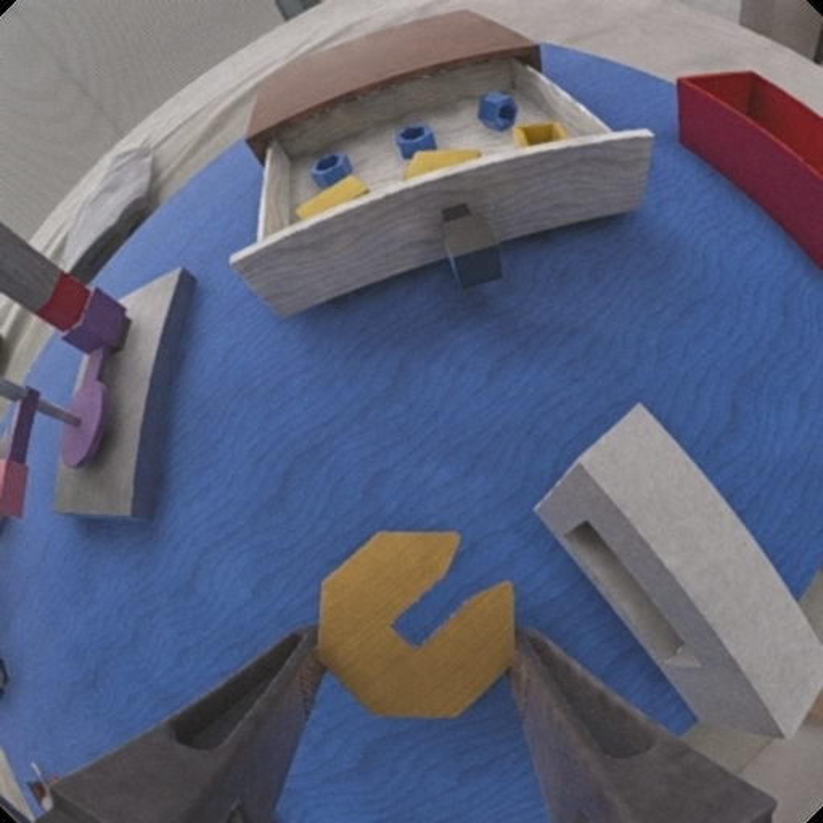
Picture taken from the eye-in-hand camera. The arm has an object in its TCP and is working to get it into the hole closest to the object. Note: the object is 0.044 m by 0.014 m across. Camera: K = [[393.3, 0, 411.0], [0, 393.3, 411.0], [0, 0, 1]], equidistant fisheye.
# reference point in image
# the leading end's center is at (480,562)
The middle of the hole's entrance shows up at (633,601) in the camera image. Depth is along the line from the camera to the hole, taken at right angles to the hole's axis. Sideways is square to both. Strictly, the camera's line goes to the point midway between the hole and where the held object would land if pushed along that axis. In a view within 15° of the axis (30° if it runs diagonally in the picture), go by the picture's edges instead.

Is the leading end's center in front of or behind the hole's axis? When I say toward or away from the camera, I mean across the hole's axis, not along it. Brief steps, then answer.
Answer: Leading end at (480,562), hole at (633,601)
Gap along the axis ≈ 18.7 mm
Pushed straight in, it lands at (536,518)
Its miss has a component of 16.3 px away from the viewer
Scale that way ≈ 1.6 px/mm
Offset = 16.3 / 1.6 = 10.2 mm
=> Behind

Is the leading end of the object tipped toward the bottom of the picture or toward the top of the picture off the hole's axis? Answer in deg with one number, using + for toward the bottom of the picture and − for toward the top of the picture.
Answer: -10

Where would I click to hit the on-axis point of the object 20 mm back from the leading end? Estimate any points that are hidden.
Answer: (423,619)

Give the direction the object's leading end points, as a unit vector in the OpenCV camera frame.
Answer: [0.72, -0.62, 0.32]

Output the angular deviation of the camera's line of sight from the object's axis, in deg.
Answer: 79

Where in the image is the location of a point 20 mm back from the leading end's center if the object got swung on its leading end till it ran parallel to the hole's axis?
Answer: (414,608)
